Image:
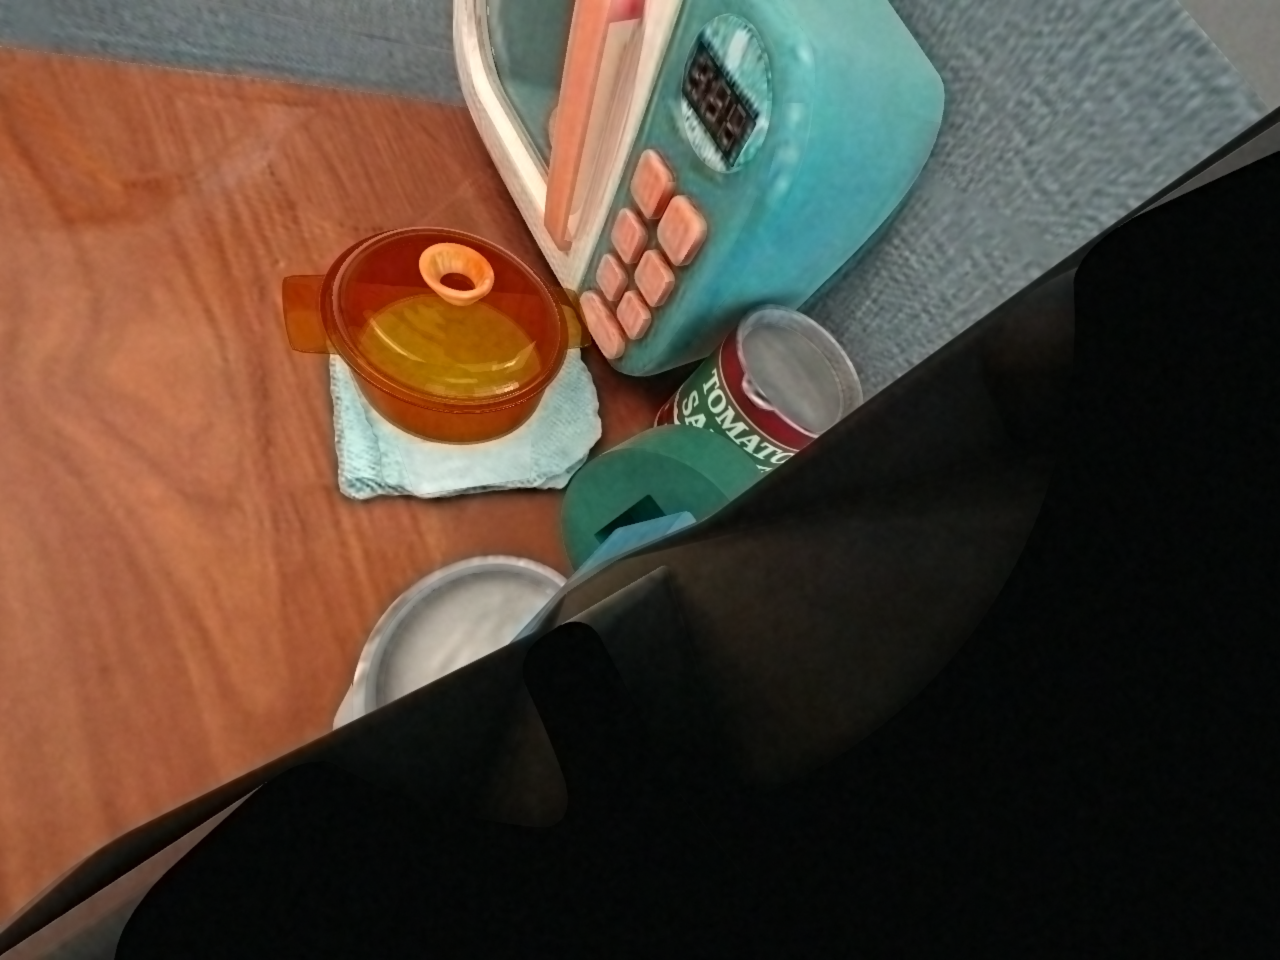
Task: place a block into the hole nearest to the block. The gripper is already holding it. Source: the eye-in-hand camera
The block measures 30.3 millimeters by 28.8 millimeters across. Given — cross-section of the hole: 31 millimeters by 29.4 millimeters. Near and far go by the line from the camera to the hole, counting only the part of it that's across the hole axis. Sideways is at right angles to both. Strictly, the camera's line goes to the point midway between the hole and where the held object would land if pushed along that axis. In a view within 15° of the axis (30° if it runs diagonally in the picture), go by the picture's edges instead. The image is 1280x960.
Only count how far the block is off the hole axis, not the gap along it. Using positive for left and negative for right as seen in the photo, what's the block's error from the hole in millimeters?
-9.6 mm
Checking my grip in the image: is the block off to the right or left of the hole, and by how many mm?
Right, 9.6 mm
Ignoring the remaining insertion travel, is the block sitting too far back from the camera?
No.
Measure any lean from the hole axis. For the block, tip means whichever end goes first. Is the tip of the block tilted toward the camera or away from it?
toward
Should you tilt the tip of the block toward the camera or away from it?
away
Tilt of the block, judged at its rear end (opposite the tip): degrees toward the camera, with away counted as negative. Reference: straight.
-20.3°
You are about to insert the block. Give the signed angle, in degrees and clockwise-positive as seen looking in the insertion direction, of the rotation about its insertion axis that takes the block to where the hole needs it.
-9.7°
